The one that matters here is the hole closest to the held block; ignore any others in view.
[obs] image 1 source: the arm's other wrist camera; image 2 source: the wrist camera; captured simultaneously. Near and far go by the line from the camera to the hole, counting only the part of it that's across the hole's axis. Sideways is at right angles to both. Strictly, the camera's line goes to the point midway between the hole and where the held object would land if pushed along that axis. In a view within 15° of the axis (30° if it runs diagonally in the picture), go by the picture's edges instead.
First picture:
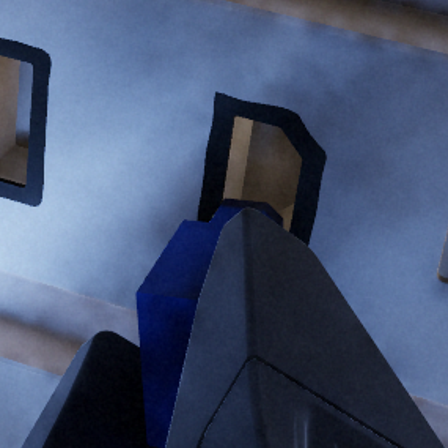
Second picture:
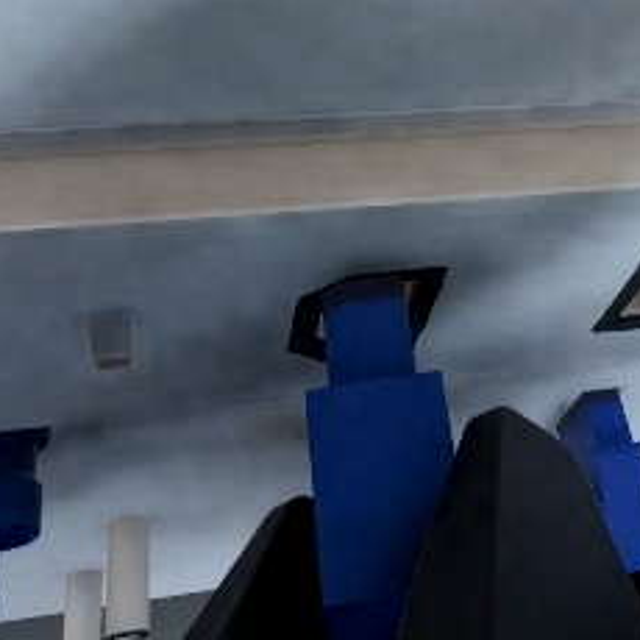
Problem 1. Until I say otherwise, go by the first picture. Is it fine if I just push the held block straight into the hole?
Not yet. Shift the held block 4.3 mm left and 7.7 mm closer to the camera. Then push it straight in.
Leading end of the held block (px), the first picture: (255, 256)
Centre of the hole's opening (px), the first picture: (259, 186)
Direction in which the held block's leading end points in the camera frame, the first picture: [0.26, -0.38, 0.89]
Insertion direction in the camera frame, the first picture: [0.28, -0.37, 0.89]
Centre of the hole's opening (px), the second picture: (362, 319)
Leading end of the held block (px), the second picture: (363, 314)
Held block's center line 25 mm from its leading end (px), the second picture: (398, 595)
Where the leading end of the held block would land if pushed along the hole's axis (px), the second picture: (359, 287)
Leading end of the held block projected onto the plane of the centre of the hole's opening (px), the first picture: (261, 245)

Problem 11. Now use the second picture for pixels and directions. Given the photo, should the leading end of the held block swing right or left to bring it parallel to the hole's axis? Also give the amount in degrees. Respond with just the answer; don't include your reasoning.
Left, 1 deg
